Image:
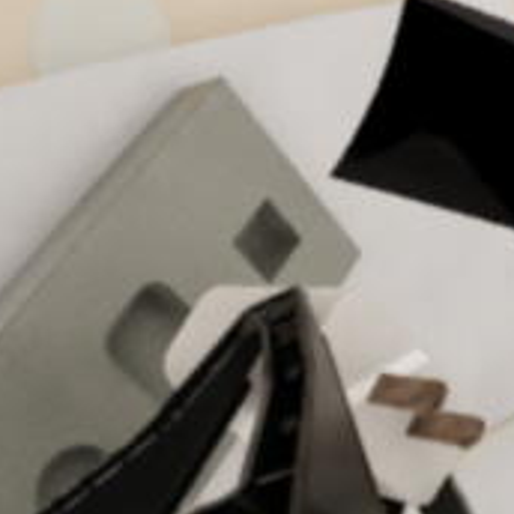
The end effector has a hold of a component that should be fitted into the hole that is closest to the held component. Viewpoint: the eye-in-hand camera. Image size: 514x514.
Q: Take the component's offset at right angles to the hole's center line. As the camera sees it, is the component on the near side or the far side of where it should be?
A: the near side
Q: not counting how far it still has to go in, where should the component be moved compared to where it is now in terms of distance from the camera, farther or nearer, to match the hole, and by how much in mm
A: farther, 7.8 mm
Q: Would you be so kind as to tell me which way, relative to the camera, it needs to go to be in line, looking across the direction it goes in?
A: Away from the camera
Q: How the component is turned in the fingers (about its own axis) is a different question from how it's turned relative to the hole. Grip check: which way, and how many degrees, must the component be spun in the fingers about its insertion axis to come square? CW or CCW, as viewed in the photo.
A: CW 5°
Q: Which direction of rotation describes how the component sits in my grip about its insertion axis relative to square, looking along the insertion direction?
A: Counterclockwise
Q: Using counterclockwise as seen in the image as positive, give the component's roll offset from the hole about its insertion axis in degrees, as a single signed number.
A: 5
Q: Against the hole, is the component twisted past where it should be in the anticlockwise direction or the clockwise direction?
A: anticlockwise
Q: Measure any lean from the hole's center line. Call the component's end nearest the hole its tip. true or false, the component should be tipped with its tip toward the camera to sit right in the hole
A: true
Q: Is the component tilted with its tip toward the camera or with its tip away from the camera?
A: It's tilted 3° with its tip away from the camera.
